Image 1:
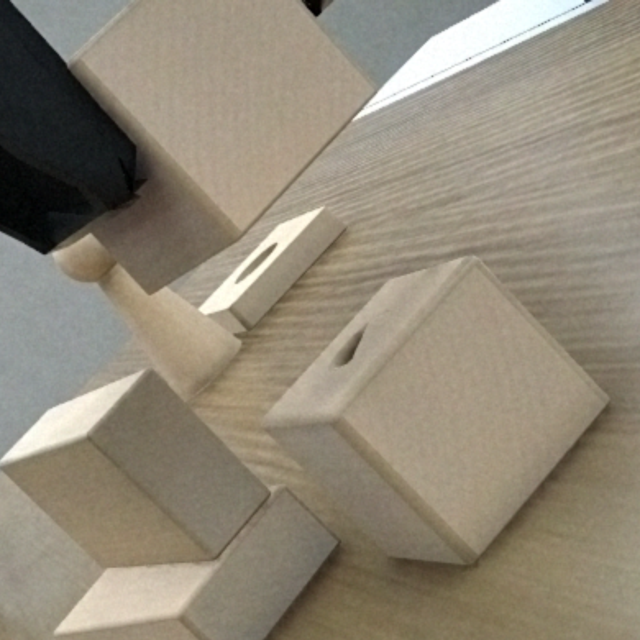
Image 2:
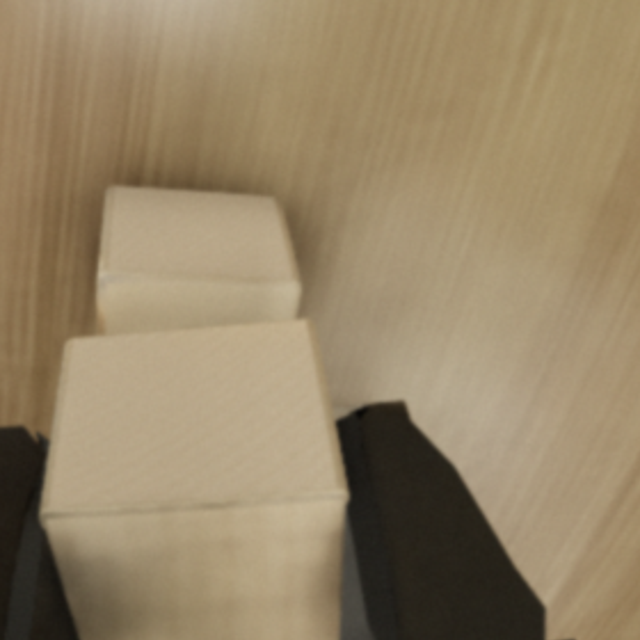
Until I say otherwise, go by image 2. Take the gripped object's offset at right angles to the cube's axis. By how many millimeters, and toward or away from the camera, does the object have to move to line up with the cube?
9.2 mm away from the camera.
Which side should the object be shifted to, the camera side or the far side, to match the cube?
The far side, 9.2 mm.
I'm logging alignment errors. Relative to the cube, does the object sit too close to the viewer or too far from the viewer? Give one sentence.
It sits too close to the viewer.
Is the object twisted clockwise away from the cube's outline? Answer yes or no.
No
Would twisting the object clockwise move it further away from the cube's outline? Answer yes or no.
No
